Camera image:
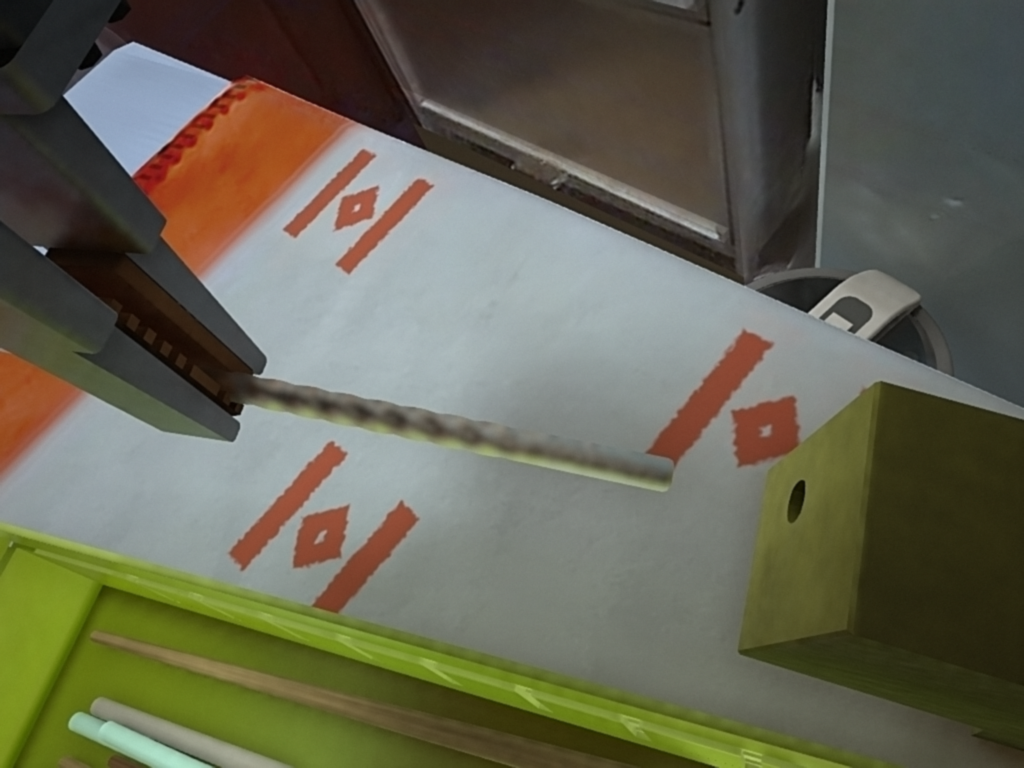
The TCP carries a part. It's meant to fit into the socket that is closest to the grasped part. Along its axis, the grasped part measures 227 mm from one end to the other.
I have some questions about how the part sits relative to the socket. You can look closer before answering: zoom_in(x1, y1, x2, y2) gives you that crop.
zoom_in(520, 360, 850, 690)
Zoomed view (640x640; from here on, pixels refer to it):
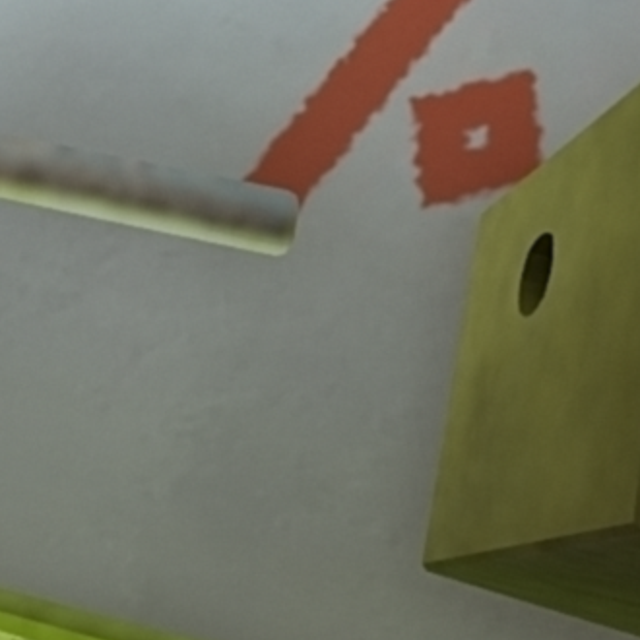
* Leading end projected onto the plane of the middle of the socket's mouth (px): [525, 292]
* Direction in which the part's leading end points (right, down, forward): [0.97, 0.19, -0.12]
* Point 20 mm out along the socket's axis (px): [305, 207]
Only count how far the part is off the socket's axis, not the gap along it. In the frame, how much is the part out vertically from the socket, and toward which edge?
1.8 mm, toward the bottom edge
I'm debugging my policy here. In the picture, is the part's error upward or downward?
Downward
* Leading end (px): [293, 225]
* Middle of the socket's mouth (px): [535, 273]
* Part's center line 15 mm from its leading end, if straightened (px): [126, 177]
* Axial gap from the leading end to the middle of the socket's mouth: 20.3 mm
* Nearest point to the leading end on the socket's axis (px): [301, 206]
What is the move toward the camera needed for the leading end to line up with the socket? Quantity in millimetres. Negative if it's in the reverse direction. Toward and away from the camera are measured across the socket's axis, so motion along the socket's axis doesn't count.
1.5
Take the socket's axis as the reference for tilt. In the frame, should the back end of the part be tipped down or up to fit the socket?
up
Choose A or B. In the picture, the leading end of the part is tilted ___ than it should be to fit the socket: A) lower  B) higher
B
